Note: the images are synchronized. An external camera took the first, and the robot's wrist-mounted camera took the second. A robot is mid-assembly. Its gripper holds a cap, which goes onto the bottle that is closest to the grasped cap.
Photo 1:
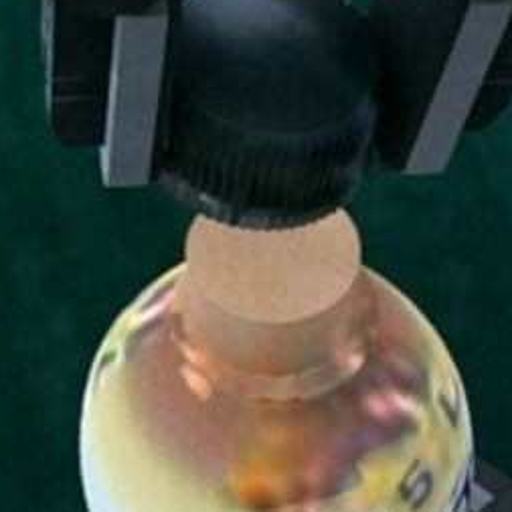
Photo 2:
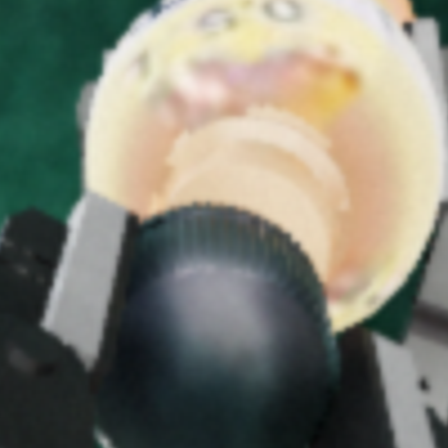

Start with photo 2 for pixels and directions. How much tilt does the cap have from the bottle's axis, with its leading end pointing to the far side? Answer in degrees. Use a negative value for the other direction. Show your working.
Leading end at [205, 320]
10 mm back along its center line: [208, 354]
If it were straight, that would be at [197, 351]
The difference has a component of 0.8 px to the far side
At about 8.38 px/mm, that's 0.8 / 8.38 = 0.1 mm
Its back end leans asin(0.1 / 10) = 1° that way, so its leading end points to the near side
Answer: -1
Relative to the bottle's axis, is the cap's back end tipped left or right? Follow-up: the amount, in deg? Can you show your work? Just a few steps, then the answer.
Leading end at [205, 320]
10 mm back along its center line: [208, 354]
If it were straight, that would be at [197, 351]
The difference has a component of 11.9 px right
At about 8.72 px/mm, that's 11.9 / 8.72 = 1.4 mm
Its back end leans asin(1.4 / 10) = 8° that way, so its leading end points left
Answer: Right, 8 degrees
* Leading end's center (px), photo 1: [256, 140]
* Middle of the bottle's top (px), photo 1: [272, 249]
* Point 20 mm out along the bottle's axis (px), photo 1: [271, 165]
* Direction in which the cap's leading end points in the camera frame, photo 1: [-0.01, 0.61, 0.79]
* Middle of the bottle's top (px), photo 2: [241, 251]
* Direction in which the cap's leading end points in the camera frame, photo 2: [-0.01, -0.12, 0.99]
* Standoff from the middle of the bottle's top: 27.4 mm
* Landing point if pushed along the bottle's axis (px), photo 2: [224, 250]
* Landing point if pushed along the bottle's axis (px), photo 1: [259, 257]
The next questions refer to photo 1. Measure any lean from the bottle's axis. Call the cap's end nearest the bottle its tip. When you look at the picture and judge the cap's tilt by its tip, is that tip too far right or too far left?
The tip is too far left.
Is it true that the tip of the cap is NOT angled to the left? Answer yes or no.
no
